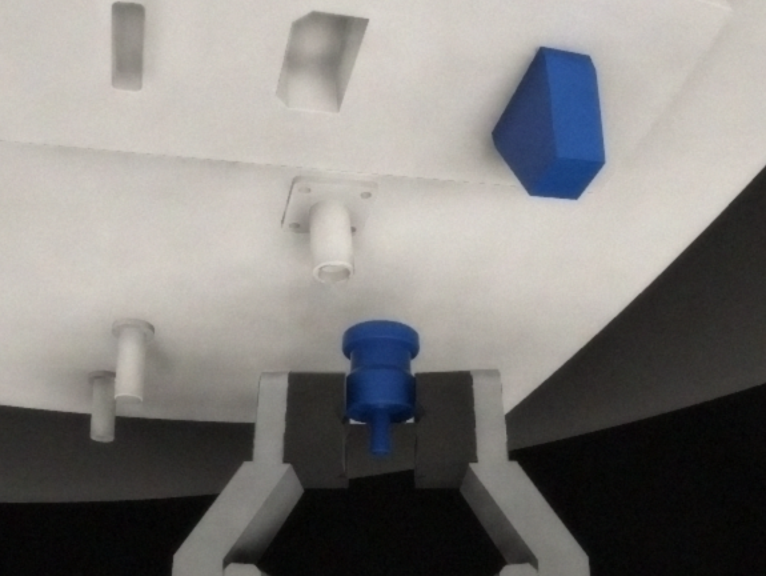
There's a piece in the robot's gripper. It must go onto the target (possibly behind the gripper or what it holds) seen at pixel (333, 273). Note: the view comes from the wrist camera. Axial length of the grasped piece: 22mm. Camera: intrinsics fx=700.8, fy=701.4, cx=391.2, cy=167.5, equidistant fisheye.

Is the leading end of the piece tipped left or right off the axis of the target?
right
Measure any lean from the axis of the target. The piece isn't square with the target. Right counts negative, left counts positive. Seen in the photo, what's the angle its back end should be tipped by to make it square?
-6.3°
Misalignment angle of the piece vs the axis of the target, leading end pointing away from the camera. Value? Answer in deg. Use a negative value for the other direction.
0.0
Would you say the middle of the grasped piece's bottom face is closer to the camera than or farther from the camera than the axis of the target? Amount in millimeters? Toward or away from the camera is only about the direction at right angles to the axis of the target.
0 mm
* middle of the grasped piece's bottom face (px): [380, 336]
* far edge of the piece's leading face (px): [381, 351]
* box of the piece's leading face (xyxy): [342, 319, 418, 351]
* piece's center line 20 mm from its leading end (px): [380, 439]
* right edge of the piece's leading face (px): [419, 335]
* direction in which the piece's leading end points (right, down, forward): [0.00, -0.78, 0.62]
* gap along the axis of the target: 14 mm
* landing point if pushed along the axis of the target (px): [373, 270]
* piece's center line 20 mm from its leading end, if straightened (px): [393, 439]
